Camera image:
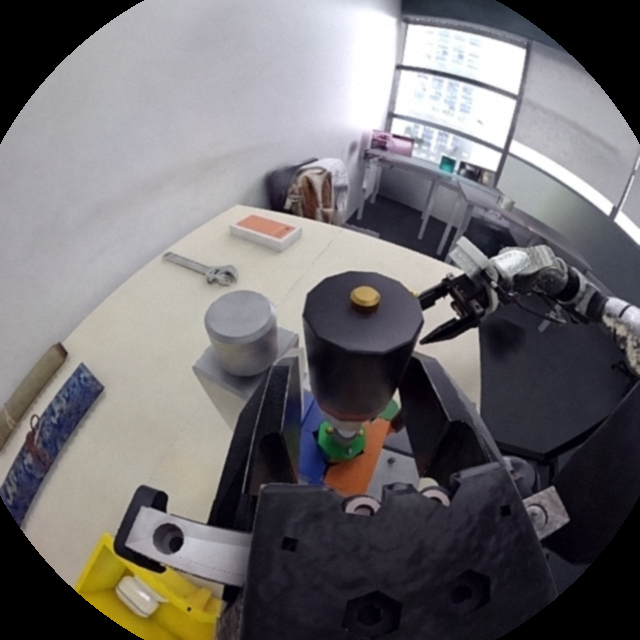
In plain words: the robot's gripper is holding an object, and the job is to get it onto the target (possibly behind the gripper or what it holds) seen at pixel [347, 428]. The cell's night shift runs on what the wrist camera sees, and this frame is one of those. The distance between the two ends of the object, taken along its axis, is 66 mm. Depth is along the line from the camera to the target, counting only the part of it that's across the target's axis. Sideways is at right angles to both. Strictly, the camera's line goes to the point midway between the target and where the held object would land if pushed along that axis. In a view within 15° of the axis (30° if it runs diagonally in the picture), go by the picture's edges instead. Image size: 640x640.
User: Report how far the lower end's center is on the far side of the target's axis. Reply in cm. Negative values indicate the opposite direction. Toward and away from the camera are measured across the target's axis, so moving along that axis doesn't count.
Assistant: 0.07
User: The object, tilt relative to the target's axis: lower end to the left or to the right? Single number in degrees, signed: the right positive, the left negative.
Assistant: 7
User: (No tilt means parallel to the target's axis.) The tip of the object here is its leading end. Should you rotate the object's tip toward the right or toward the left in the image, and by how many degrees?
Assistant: Toward the left, 7°
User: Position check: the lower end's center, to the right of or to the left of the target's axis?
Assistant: Left
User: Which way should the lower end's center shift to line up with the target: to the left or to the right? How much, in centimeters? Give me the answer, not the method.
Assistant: Right, 0.49 cm
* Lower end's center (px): [350, 402]
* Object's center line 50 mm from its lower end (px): [360, 332]
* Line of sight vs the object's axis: 26°
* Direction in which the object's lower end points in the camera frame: [0.03, 0.70, 0.72]
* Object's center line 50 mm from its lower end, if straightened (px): [379, 335]
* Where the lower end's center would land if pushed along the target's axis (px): [340, 423]
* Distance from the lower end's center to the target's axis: 0.50 cm
